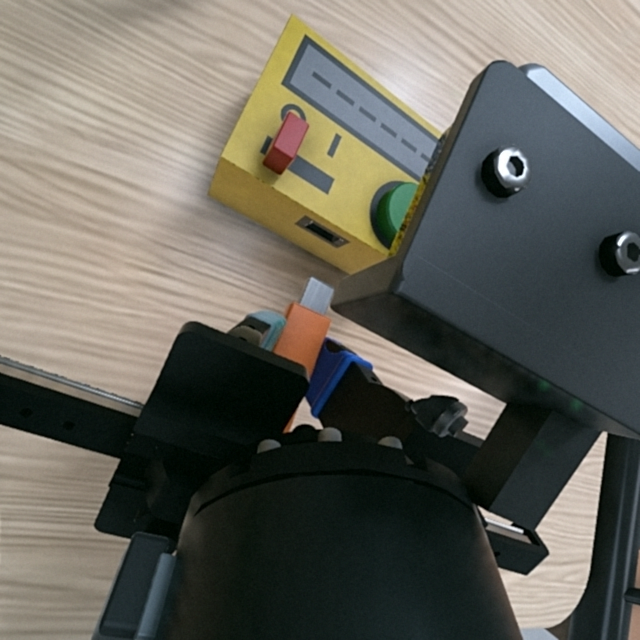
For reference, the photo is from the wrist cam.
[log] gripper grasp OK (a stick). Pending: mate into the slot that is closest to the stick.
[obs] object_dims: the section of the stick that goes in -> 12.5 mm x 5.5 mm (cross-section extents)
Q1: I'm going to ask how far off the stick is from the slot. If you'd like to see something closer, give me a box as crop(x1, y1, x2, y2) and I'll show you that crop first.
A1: crop(240, 180, 430, 370)
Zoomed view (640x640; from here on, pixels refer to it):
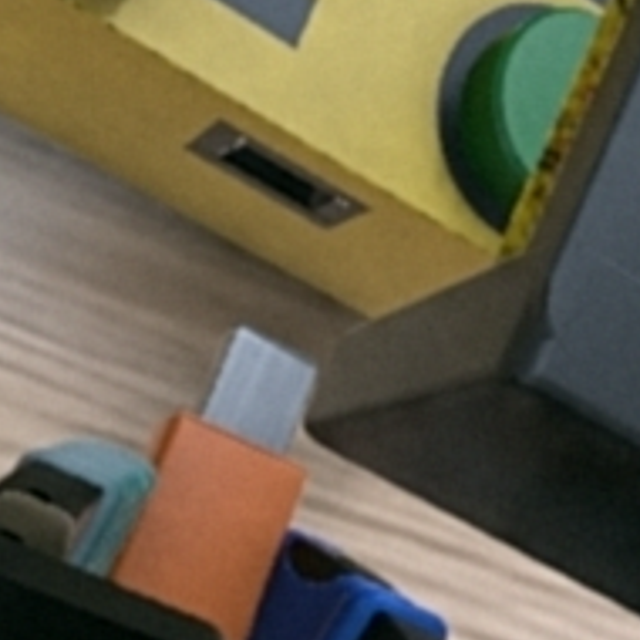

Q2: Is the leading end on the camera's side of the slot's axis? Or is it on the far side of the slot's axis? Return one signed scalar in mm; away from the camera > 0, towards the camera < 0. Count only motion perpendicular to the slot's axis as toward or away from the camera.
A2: -1.2

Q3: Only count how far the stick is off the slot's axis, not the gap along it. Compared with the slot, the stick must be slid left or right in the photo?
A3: Left

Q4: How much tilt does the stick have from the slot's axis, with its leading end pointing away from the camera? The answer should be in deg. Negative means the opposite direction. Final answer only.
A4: +1

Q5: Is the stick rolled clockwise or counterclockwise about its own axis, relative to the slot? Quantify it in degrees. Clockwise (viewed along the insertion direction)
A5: 3 deg counterclockwise

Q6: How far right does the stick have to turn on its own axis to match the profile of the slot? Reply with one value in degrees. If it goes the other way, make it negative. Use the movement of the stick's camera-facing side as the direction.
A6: +3

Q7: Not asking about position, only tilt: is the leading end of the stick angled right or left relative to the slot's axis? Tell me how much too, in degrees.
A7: 1 deg left
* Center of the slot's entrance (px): [276, 177]
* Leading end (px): [274, 344]
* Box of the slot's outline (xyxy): [220, 143, 333, 209]
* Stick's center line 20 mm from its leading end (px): [219, 482]
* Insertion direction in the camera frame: [0.37, -0.91, 0.17]
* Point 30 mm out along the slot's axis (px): [191, 376]

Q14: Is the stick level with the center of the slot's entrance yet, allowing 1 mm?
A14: No
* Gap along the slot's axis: 21.9 mm
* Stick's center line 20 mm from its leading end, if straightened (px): [216, 482]
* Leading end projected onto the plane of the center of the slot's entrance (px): [334, 199]
